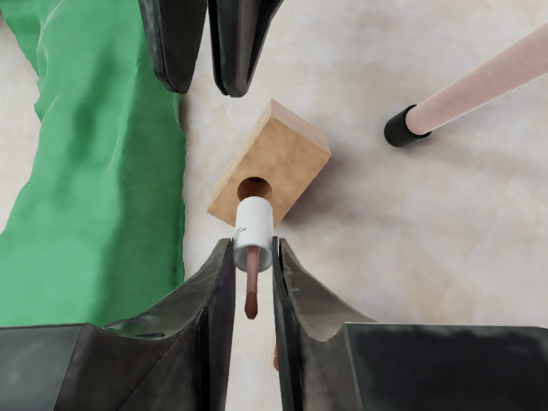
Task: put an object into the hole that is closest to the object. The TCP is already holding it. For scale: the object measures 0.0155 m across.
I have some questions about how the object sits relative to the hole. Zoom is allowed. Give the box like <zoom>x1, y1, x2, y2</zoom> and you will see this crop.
<zoom>180, 140, 370, 330</zoom>
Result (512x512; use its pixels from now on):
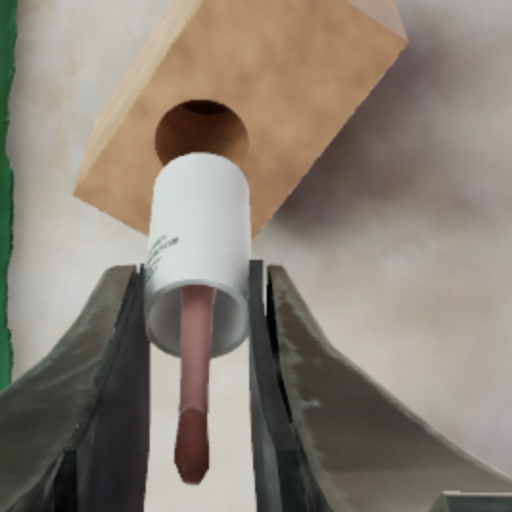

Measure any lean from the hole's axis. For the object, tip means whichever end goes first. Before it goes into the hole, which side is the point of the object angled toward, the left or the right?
It's angled toward the left.

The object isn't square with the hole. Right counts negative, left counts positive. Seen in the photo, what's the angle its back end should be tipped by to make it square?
2°

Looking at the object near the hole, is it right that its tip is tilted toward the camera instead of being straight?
Yes

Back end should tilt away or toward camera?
toward

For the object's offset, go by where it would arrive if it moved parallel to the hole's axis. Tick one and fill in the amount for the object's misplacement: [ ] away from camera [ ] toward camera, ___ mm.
Toward camera, 4 mm

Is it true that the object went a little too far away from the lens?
No

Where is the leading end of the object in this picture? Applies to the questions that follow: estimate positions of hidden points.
[201, 189]

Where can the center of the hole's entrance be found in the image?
[201, 142]

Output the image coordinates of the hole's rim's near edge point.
[205, 99]

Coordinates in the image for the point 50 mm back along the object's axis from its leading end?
[193, 426]

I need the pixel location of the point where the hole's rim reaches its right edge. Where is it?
[248, 147]

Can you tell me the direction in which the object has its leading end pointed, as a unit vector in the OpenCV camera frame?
[-0.02, -0.57, 0.82]

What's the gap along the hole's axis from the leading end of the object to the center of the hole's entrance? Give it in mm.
24 mm

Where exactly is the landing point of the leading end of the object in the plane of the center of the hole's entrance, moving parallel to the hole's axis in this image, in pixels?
[207, 125]

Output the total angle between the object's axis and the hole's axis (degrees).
6°
